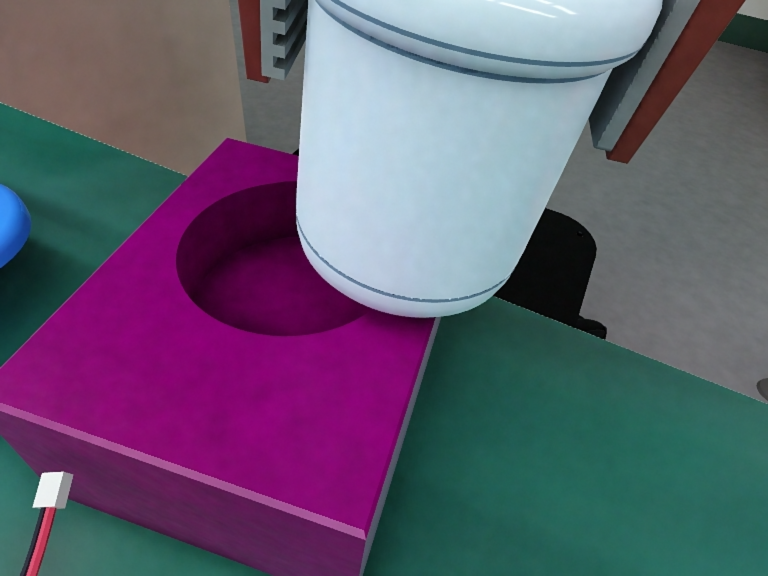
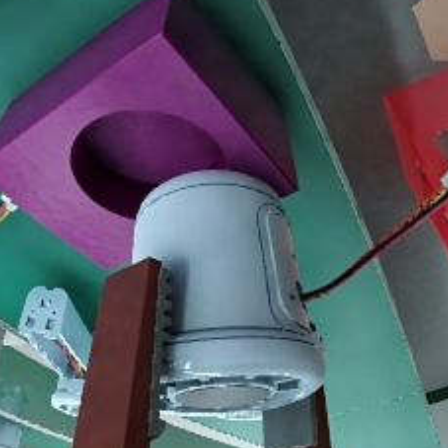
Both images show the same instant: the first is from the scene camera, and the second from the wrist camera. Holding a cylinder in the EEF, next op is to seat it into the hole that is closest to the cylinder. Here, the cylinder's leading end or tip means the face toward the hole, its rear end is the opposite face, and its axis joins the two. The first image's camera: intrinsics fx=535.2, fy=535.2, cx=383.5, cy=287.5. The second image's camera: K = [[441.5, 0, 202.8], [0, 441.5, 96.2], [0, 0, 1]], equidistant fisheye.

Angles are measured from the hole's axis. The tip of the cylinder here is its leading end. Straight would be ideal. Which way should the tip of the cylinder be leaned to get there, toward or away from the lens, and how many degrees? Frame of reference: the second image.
Away from the lens, 2°
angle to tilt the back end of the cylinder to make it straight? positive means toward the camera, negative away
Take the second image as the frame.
+2°
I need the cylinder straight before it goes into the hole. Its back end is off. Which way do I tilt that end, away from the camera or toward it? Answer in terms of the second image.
Toward the camera.
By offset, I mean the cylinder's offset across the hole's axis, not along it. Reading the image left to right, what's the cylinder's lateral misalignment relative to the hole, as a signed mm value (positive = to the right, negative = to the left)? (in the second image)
+22.2 mm
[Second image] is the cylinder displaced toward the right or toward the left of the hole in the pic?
toward the right
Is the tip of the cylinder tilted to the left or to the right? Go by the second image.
The tip is tilted to the left.
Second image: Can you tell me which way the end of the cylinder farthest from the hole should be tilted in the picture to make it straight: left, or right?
Left
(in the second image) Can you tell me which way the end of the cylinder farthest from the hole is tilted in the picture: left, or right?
Right
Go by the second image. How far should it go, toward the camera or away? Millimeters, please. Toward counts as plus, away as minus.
+13.7 mm
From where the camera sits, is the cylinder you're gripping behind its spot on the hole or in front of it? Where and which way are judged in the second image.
Behind
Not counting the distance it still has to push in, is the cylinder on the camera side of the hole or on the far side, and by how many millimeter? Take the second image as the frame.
On the far side, 13.7 mm.
